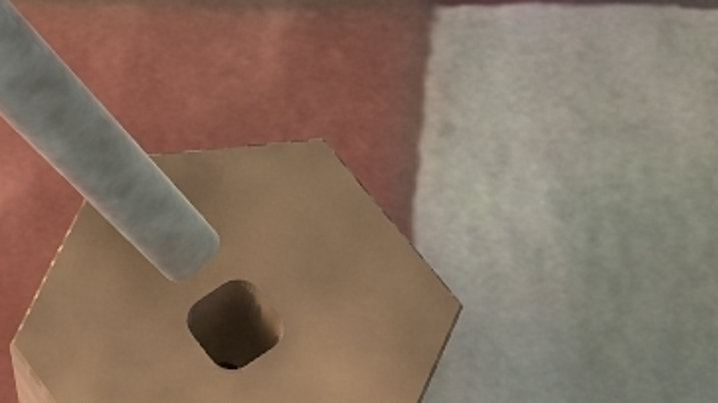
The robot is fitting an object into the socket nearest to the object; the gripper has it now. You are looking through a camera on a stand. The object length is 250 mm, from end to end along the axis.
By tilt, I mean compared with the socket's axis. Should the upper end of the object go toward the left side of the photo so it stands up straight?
No
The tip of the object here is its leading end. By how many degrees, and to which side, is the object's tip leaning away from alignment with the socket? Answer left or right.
21 degrees, right
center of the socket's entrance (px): (235, 324)
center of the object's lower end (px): (185, 247)
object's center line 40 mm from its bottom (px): (29, 85)
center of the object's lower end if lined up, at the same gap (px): (248, 254)
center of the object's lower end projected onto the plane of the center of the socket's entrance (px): (178, 318)
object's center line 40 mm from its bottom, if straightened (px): (203, 65)
